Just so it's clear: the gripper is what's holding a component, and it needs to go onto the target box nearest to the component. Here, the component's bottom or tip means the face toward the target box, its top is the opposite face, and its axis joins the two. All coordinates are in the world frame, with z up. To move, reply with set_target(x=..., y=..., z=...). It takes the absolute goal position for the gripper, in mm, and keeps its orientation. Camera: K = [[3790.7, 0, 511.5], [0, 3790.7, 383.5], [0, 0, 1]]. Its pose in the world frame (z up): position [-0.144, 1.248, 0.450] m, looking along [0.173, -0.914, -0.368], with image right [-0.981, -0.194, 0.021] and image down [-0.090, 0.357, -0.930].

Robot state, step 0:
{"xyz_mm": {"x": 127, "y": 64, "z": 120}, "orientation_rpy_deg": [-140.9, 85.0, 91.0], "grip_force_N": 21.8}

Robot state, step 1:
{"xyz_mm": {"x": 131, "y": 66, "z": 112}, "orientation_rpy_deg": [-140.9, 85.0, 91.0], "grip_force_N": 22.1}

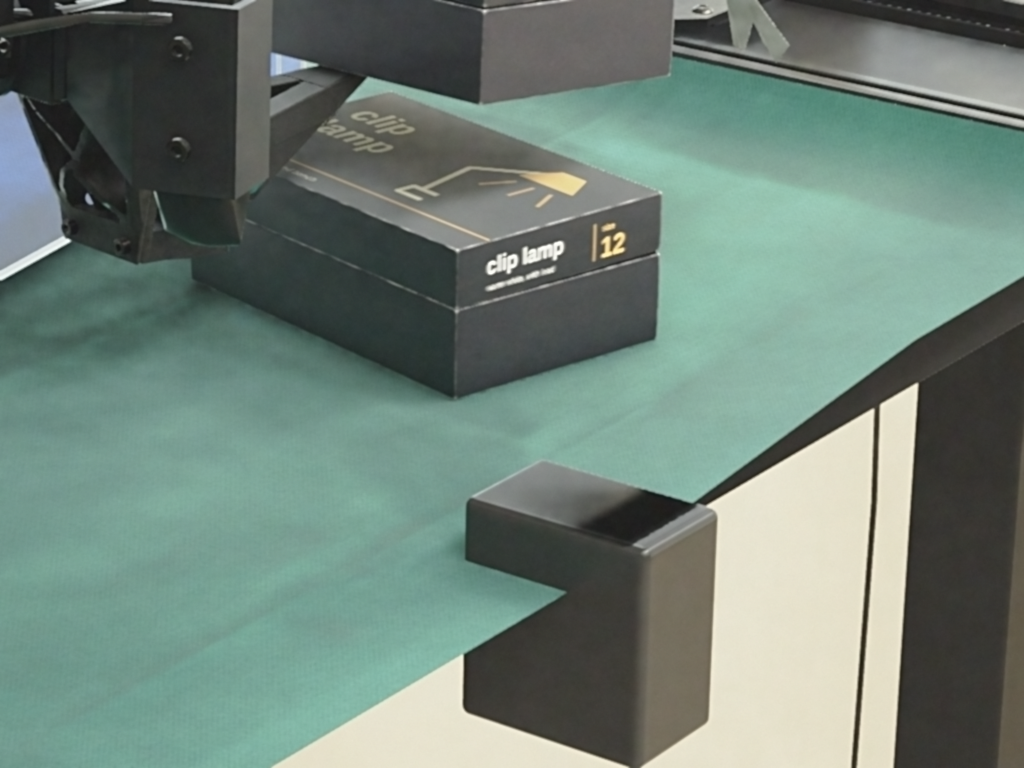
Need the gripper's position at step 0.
{"x": 127, "y": 64, "z": 120}
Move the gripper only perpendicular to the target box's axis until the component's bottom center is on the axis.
set_target(x=128, y=86, z=112)
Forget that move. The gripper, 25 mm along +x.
set_target(x=156, y=66, z=112)
